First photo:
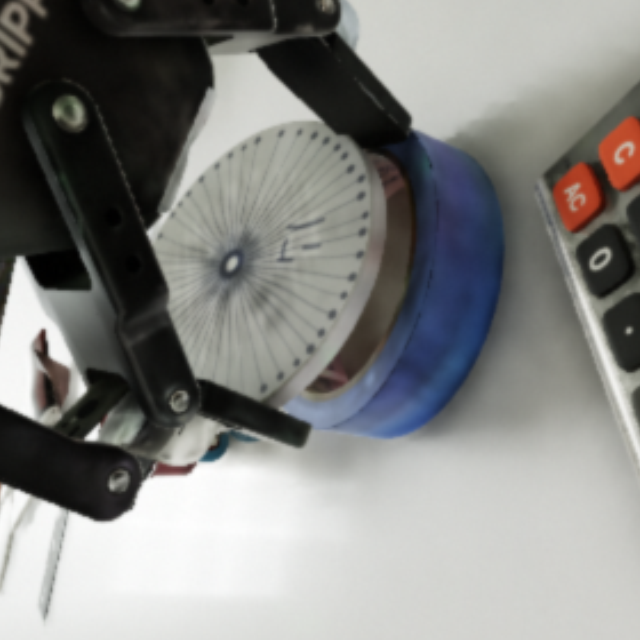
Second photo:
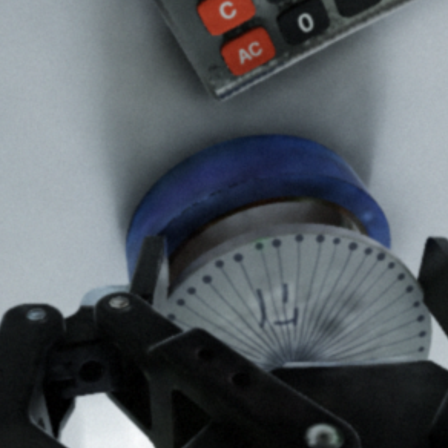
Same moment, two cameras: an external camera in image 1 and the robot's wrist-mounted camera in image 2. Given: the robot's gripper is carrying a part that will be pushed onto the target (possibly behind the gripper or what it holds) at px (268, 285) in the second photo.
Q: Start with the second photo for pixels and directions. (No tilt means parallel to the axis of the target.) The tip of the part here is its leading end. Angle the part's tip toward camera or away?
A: toward
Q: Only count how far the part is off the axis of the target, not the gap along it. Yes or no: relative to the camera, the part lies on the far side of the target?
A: Yes
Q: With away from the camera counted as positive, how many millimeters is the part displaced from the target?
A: 16.1 mm
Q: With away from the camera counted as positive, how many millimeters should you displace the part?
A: -16.1 mm
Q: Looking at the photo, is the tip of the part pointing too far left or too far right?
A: It's pointing too far right.
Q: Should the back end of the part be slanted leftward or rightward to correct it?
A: It should be slanted rightward.
